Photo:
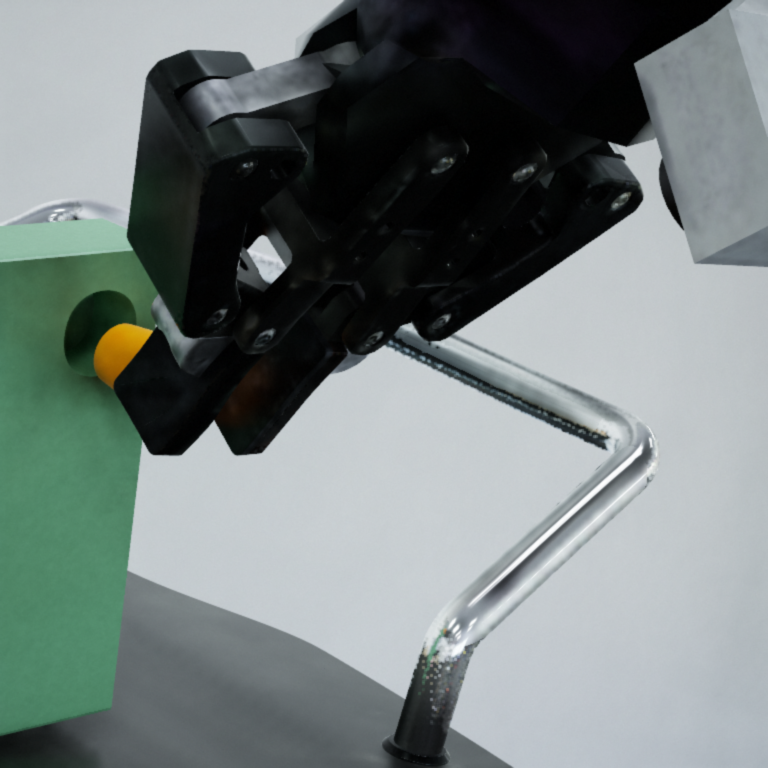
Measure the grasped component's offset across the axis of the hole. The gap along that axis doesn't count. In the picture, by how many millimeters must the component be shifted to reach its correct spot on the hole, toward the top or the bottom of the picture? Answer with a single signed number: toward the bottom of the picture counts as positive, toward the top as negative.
-2.4 mm
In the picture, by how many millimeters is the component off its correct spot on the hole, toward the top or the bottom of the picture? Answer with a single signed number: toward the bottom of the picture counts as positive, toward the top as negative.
+2.4 mm
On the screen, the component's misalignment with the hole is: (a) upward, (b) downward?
(b) downward
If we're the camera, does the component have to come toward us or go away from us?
toward us
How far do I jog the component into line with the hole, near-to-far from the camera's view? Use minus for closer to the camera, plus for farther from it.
-5.5 mm
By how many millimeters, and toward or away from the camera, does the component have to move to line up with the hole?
5.5 mm toward the camera.
